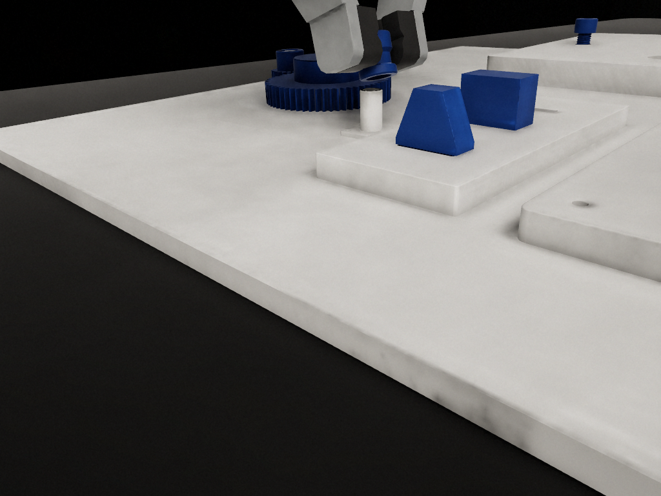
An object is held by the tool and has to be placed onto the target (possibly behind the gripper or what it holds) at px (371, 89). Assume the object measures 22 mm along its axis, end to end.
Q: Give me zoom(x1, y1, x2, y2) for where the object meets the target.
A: zoom(340, 40, 440, 140)
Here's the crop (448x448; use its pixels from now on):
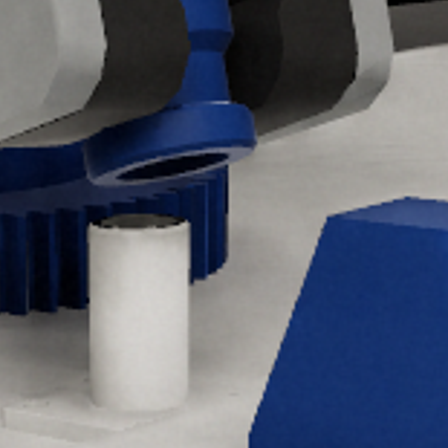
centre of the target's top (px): (138, 221)
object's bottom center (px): (172, 167)
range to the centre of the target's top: 21.0 cm
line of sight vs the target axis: 80 degrees
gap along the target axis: 4.9 mm
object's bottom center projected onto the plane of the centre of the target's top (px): (172, 230)

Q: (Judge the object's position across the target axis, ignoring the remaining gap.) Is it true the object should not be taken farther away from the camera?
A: No

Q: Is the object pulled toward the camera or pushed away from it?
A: pulled

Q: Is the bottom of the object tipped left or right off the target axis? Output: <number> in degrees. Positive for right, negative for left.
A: 9

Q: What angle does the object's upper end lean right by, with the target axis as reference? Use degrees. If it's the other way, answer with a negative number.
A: -9

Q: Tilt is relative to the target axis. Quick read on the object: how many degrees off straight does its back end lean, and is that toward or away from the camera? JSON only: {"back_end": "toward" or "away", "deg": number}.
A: {"back_end": "away", "deg": 17}

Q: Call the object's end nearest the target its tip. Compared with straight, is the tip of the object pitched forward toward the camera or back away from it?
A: The tip is pitched forward toward the camera.

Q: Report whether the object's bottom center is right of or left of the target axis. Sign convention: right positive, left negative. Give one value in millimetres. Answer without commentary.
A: 2.8
